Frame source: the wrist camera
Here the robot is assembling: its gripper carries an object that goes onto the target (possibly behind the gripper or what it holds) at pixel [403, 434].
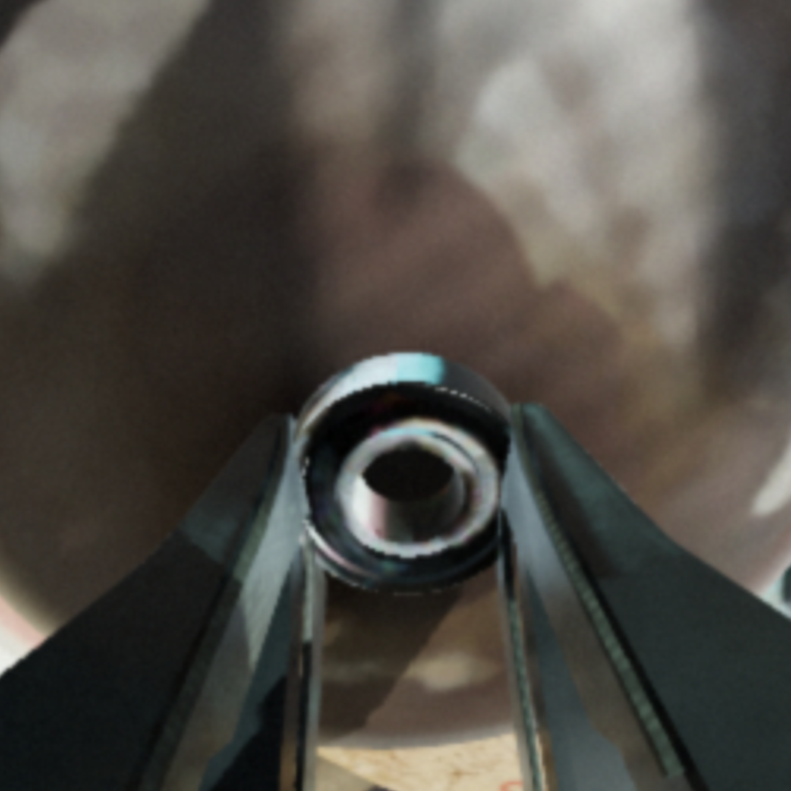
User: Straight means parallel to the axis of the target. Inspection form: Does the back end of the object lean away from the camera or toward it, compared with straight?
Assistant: The back end leans 5° toward the camera.
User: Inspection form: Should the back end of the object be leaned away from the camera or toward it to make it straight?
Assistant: The back end should be leaned 5° away from the camera.
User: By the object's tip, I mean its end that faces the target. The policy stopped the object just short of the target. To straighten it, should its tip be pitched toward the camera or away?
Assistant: Its tip should be pitched toward the camera.
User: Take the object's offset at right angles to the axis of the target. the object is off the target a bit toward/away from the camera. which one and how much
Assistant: away, 1 mm
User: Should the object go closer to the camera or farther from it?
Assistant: Closer
